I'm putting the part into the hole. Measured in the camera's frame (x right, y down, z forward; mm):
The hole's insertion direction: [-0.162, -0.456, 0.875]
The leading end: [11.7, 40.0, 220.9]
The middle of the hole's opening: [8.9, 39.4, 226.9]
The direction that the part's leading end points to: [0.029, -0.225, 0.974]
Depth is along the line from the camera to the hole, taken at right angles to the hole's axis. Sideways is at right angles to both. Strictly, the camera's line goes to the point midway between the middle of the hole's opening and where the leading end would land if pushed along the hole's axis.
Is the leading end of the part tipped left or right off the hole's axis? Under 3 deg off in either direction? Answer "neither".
right
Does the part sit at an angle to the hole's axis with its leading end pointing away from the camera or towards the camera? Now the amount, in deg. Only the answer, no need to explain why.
away, 17 deg
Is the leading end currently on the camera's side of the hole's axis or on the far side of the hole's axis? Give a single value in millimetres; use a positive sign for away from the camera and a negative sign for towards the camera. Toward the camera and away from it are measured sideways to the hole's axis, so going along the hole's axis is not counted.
-2
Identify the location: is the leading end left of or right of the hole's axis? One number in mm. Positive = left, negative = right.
-2
